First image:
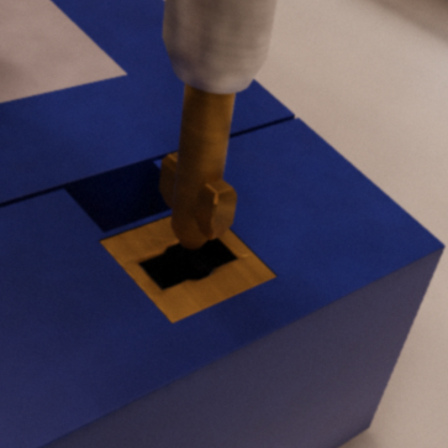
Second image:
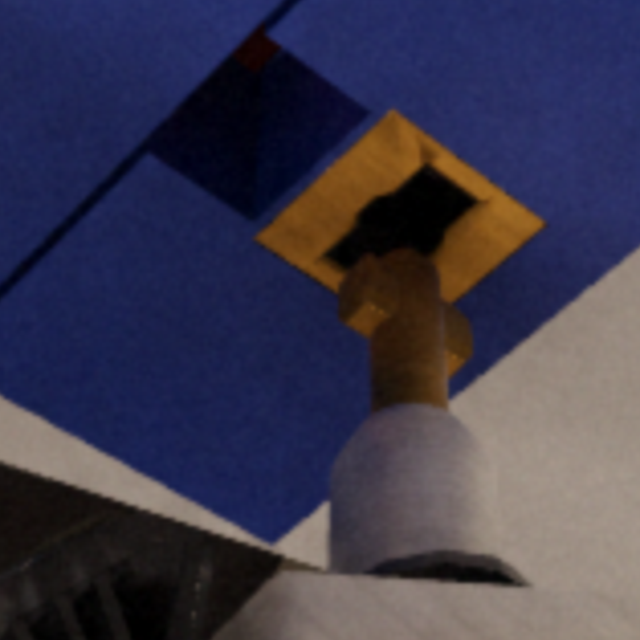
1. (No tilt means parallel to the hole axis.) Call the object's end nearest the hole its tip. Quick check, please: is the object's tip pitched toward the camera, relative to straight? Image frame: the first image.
Yes
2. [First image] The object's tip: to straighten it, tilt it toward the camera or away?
Away, by 5°.
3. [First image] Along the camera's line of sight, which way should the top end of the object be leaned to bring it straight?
Toward the camera
